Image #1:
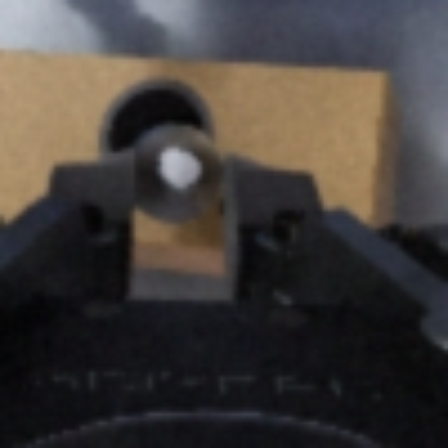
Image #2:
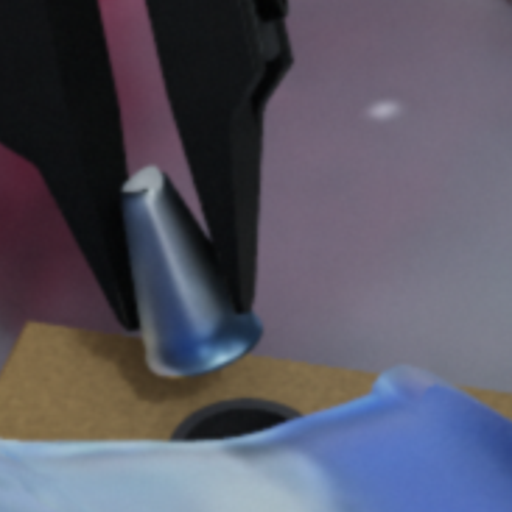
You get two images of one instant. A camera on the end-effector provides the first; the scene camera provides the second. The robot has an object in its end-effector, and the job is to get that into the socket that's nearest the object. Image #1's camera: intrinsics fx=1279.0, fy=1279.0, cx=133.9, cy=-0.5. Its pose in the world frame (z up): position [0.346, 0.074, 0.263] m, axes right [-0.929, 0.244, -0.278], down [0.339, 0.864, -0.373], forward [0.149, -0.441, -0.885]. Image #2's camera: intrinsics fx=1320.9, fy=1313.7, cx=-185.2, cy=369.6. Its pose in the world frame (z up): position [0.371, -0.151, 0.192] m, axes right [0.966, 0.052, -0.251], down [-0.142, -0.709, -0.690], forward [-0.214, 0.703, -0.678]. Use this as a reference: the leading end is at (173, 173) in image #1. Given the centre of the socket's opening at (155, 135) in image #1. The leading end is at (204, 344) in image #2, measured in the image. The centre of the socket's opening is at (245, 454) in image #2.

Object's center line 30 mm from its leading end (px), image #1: (180, 167)
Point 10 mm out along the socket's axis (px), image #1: (141, 120)
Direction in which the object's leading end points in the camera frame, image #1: [-0.01, 0.16, 0.99]
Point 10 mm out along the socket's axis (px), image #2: (243, 411)
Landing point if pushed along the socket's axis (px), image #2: (208, 398)
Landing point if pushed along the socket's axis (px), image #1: (189, 189)
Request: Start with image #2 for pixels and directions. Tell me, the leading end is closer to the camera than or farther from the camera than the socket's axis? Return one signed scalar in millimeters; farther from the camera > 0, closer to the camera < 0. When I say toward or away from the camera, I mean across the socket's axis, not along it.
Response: 12.3
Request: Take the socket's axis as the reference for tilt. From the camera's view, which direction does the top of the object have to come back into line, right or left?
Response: Right
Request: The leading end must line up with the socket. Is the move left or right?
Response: Right
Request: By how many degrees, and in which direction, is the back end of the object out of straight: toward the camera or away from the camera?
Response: 16°, away from the camera
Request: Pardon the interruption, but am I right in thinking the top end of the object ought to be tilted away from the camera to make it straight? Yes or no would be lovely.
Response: No
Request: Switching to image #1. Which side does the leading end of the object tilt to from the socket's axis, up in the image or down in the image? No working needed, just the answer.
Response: Up
